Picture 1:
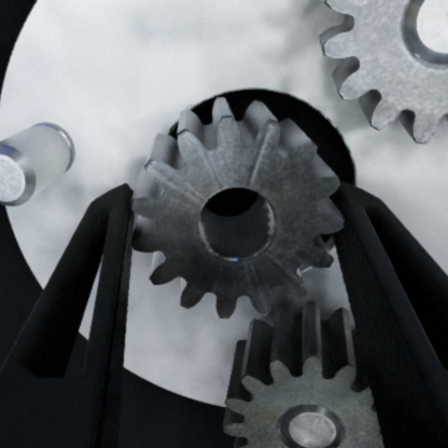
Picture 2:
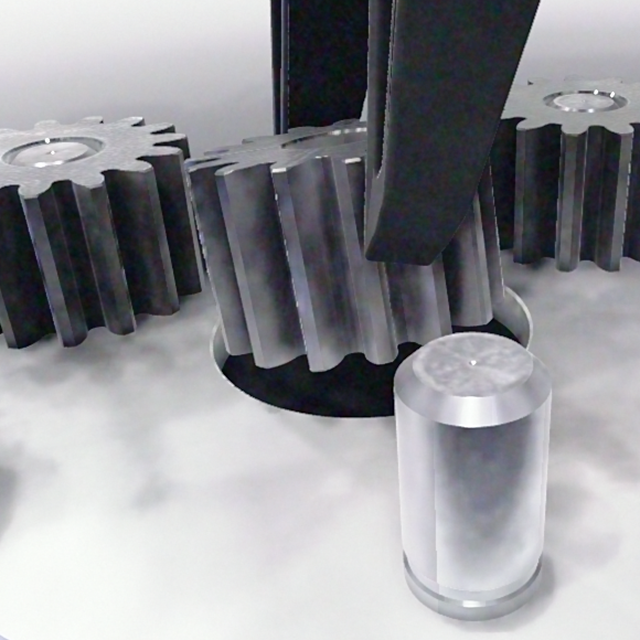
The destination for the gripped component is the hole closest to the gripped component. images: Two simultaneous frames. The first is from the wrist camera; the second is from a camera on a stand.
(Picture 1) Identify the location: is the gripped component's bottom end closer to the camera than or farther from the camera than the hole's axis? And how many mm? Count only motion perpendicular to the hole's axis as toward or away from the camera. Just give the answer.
1.4 mm closer
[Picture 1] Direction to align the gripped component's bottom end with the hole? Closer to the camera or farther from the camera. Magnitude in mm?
1.4 mm farther
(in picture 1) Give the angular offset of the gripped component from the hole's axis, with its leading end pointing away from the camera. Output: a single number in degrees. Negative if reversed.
+5
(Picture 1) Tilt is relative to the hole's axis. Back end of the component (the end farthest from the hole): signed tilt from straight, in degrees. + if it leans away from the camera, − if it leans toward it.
-5°
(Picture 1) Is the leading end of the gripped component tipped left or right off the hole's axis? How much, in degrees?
9° left
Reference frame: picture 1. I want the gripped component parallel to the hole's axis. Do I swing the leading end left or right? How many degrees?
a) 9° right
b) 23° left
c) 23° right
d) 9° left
a
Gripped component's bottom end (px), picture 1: (228, 186)
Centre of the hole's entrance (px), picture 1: (251, 192)
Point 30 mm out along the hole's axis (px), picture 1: (238, 240)
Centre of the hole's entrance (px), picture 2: (372, 323)
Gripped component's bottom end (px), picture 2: (364, 312)
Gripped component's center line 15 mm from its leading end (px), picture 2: (347, 215)
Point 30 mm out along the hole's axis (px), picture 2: (360, 140)
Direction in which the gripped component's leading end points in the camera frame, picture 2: [0.13, 0.93, 0.33]
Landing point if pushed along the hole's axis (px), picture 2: (366, 342)
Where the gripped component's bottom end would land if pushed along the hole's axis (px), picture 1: (231, 180)
